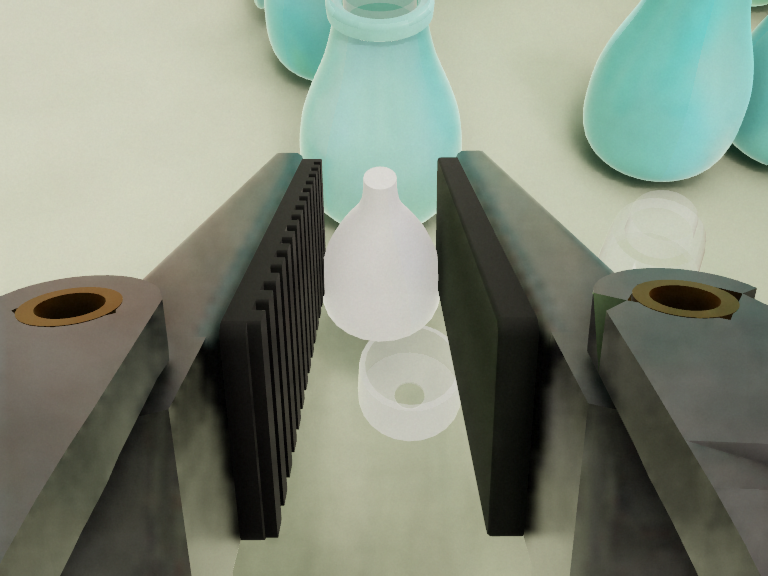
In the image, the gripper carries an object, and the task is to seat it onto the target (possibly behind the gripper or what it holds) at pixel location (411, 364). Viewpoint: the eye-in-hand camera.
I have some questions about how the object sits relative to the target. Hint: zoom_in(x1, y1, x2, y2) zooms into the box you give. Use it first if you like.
zoom_in(160, 70, 530, 440)
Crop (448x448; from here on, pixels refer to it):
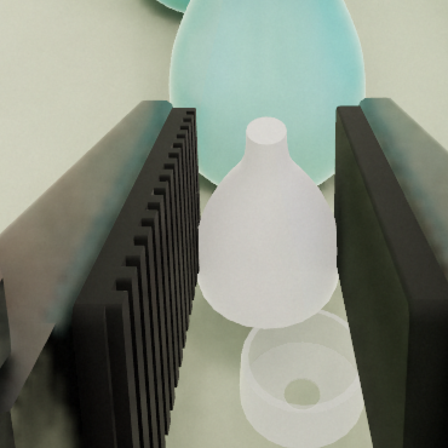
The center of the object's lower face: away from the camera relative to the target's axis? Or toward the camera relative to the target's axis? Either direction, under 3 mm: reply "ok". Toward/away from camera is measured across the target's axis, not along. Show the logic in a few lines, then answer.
Bottom at (267, 270), target at (304, 356)
Gap along the axis ≈ 18.1 mm
Pushed straight on, it lands at (268, 344)
Its miss has a component of 11.5 px away from the camera
Scale that way ≈ 5.48 px/mm
Offset = 11.5 / 5.48 = 2.1 mm
Answer: ok
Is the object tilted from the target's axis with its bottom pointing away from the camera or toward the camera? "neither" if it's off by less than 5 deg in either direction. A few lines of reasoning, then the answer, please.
Bottom at (267, 270)
20 mm back along its center line: (267, 167)
If it were straight, that would be at (267, 166)
The difference has a component of 1.7 px toward the camera
At about 5.89 px/mm, that's 1.7 / 5.89 = 0.3 mm
Its upper end leans asin(0.3 / 20) = 1° that way, so its bottom points away from the camera
Answer: neither
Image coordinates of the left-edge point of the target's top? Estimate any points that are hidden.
(240, 355)
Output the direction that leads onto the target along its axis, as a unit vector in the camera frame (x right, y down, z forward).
[0.00, 0.63, 0.78]
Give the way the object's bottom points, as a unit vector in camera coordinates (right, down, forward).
[0.00, 0.62, 0.78]
